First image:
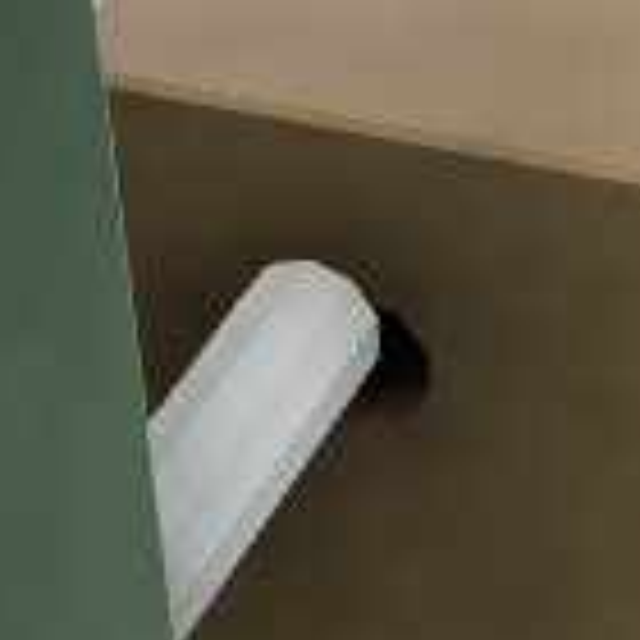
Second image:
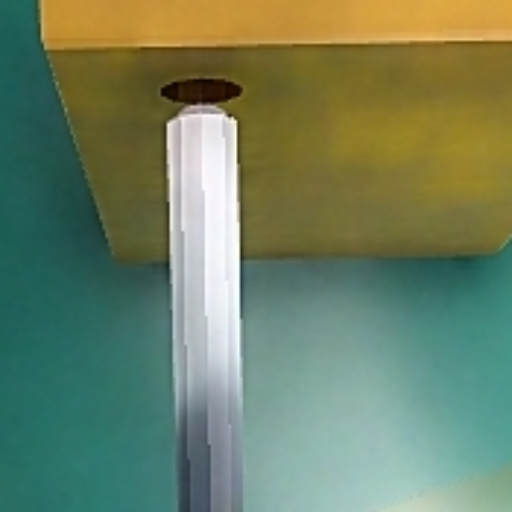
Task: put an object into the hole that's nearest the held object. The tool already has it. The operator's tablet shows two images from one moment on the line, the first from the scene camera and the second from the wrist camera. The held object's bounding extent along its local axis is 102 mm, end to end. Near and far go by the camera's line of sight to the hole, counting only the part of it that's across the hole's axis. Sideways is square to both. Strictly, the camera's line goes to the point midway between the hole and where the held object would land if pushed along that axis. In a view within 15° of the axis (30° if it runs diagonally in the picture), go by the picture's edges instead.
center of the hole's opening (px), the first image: (353, 361)
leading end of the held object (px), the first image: (321, 311)
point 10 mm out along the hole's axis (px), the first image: (256, 522)
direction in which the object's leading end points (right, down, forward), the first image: [0.35, -0.66, 0.67]
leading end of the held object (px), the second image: (201, 112)
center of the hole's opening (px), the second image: (201, 91)
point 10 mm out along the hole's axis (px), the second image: (204, 233)
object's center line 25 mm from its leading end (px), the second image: (209, 459)
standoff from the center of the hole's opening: 0.26 cm
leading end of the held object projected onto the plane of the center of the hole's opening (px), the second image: (200, 74)
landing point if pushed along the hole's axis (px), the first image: (346, 270)

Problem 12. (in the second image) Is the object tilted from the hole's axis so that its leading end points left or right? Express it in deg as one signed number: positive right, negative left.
0

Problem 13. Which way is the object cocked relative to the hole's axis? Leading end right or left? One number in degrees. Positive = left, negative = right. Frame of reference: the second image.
0

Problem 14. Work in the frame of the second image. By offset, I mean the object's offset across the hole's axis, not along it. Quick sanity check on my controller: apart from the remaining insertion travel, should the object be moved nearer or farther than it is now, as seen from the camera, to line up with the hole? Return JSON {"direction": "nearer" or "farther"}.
{"direction": "farther"}

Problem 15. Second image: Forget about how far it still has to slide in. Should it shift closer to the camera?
No

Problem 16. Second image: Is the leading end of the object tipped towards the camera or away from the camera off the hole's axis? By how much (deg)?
away, 5°
